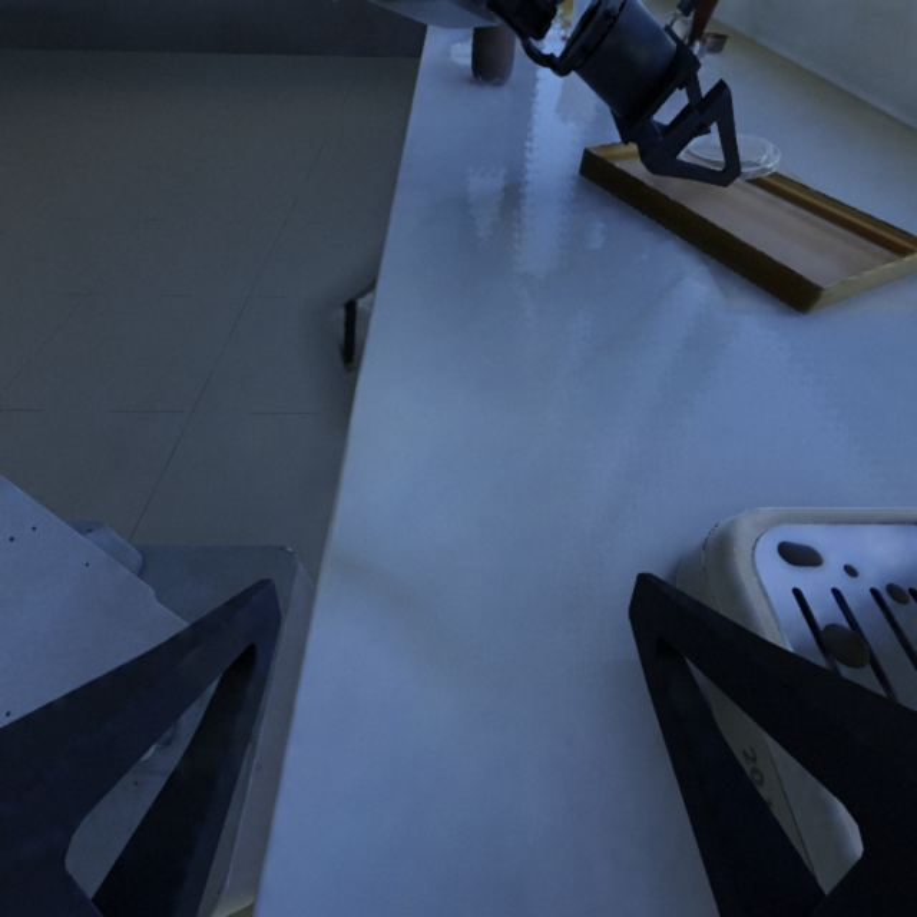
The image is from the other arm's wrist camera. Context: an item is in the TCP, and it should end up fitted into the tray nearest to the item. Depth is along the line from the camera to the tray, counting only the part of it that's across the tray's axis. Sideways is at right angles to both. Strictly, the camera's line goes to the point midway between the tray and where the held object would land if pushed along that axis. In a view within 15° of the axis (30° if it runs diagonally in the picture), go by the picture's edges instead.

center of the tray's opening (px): [737, 192]
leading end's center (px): [724, 160]
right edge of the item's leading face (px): [779, 164]
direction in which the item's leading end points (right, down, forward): [0.09, 0.62, 0.78]
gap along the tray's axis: 13.4 mm
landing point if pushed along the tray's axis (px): [717, 176]

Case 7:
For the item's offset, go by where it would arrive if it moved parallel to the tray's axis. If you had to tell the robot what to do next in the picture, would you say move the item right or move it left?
I'd say move it right.

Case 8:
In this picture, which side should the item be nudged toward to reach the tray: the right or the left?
It should be nudged toward the right.

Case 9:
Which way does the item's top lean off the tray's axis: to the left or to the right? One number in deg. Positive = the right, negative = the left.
-6

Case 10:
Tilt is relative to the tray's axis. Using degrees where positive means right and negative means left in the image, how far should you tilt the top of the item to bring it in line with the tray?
6°

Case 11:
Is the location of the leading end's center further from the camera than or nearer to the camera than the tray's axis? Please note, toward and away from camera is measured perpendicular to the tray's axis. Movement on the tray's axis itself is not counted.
further
